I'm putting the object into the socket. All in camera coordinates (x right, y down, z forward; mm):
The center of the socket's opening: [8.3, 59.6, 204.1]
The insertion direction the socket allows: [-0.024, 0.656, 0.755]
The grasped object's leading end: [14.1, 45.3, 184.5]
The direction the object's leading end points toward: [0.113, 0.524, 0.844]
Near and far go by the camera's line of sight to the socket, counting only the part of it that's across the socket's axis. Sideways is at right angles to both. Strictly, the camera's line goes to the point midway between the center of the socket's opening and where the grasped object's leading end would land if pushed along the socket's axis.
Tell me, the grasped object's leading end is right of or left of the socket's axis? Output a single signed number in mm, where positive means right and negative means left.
+5.6

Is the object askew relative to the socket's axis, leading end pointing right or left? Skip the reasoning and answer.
right

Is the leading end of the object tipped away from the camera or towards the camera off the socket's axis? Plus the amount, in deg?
10° away

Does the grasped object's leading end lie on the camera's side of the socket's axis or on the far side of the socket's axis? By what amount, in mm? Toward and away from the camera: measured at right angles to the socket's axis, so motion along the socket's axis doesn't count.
1.1 mm to the camera's side
